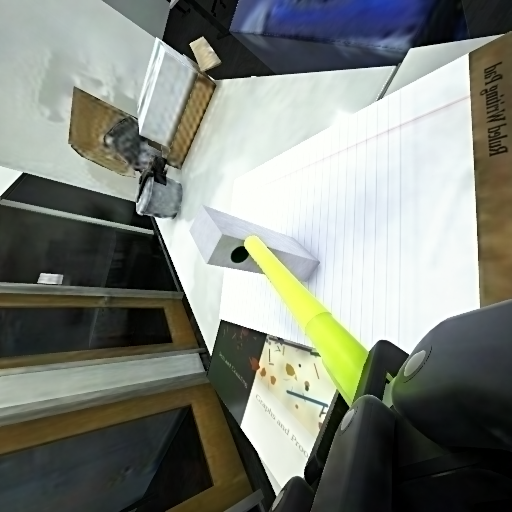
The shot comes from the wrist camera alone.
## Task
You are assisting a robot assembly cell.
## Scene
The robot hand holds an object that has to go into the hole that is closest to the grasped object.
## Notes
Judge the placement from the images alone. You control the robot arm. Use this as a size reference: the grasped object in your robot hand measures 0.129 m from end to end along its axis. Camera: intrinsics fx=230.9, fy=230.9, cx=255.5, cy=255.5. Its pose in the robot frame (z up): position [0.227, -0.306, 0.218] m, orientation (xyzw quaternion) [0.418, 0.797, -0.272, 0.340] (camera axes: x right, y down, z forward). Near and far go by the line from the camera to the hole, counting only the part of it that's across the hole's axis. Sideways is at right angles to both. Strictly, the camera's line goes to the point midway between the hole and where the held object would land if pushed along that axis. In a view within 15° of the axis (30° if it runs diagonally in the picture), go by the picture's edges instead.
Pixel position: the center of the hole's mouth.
(240, 254)

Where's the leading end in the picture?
(251, 242)

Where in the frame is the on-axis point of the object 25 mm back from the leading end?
(266, 261)

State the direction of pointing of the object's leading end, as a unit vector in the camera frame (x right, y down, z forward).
[-0.37, -0.48, 0.79]

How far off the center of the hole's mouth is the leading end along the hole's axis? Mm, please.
7 mm

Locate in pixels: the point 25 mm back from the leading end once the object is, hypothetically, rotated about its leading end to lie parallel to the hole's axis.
(269, 264)

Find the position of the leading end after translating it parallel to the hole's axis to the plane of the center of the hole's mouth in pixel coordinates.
(246, 236)

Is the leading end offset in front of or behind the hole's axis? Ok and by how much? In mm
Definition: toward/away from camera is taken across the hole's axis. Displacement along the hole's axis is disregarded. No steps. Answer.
in front, 10 mm

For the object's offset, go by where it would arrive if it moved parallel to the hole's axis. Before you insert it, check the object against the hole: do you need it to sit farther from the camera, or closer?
Farther

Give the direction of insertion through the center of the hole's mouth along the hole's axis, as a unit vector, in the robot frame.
[-0.07, -1.00, 0.00]

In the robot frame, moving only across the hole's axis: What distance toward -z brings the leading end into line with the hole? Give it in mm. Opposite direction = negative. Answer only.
+2

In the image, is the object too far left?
No

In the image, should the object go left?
Yes

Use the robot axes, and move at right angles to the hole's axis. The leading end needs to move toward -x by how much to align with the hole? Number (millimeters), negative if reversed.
-15

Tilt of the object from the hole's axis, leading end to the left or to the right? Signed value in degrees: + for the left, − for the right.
-1

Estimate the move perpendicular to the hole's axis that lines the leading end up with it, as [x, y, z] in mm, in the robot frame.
[14.7, -1.0, -2.3]

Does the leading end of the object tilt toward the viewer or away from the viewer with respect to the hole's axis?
away

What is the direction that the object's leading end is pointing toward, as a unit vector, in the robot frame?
[-0.01, -0.99, -0.13]

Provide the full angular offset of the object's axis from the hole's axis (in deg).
8 deg
